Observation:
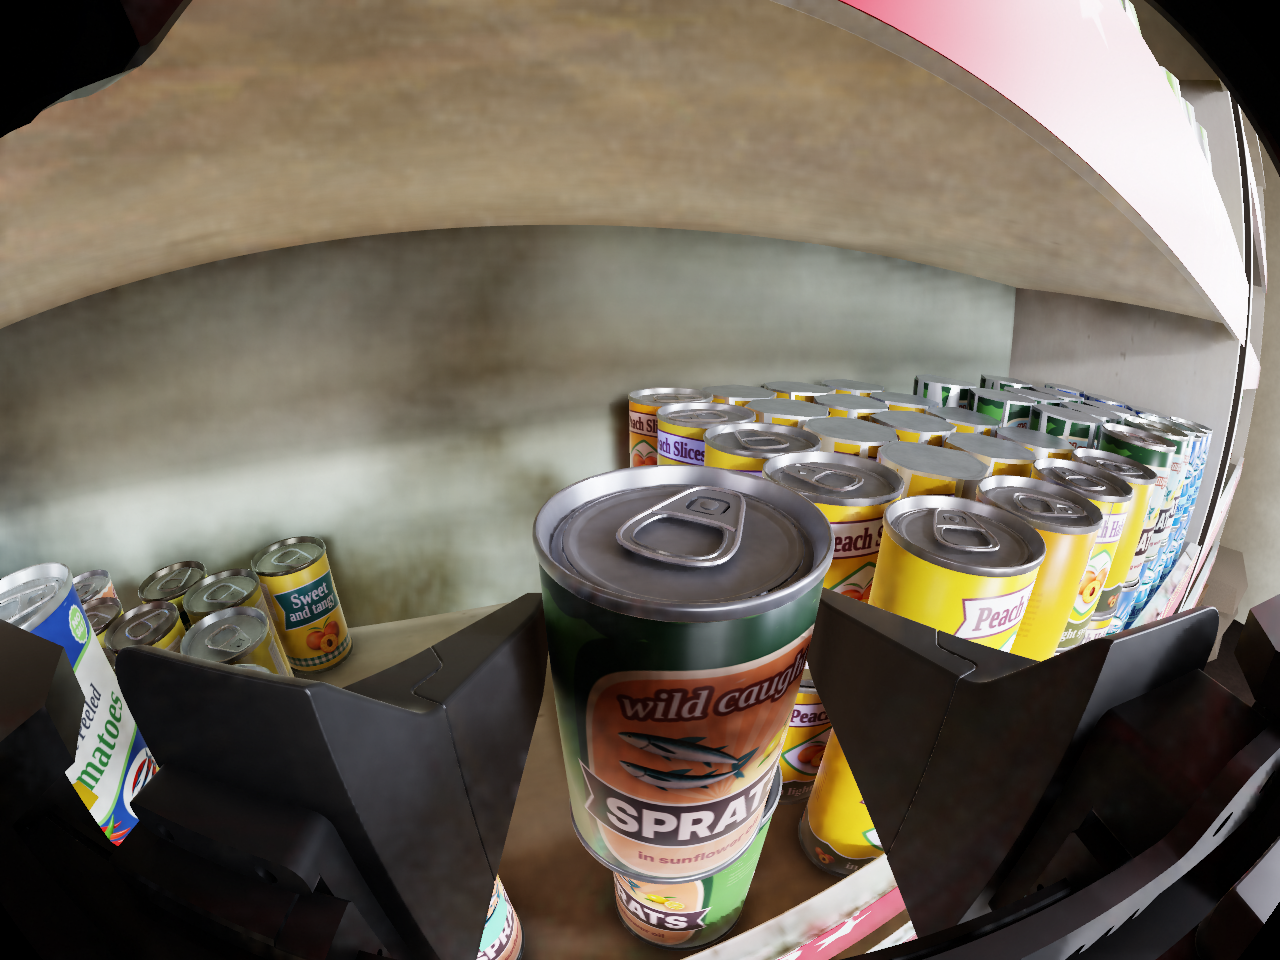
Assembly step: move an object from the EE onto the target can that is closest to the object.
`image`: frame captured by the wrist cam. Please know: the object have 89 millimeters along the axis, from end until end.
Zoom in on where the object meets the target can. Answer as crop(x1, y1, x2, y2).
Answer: crop(310, 220, 1050, 960)
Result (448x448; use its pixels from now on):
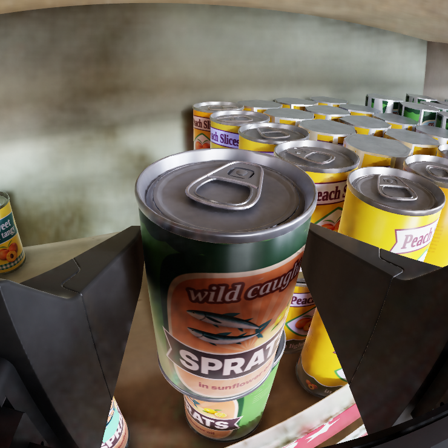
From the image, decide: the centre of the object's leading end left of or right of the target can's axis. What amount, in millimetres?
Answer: Left, 6.8 mm
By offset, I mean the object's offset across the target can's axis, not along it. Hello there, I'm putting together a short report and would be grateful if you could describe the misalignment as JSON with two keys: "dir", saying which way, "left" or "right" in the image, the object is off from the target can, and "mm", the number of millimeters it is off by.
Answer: {"dir": "left", "mm": 6.8}
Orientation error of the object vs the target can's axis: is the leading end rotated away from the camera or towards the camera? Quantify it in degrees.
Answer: Away, 3 degrees
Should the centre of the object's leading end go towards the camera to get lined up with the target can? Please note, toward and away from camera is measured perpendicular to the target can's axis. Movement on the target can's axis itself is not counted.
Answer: No
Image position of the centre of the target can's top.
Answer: [231, 334]
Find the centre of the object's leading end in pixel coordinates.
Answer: [216, 352]
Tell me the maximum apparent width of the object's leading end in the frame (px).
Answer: 117 px
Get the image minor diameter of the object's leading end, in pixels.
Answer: 92 px
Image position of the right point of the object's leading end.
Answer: [274, 354]
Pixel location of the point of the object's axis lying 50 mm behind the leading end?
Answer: [221, 277]
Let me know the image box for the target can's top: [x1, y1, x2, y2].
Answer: [177, 297, 286, 379]
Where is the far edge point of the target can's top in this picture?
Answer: [233, 297]
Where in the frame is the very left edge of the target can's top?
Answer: [177, 330]
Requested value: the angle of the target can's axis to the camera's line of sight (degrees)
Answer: 39 degrees
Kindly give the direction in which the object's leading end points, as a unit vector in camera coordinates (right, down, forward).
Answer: [0.00, 0.92, 0.38]
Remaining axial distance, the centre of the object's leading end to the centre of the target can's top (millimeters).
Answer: 1.8 mm
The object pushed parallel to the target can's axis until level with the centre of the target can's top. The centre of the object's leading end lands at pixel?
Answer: [216, 354]
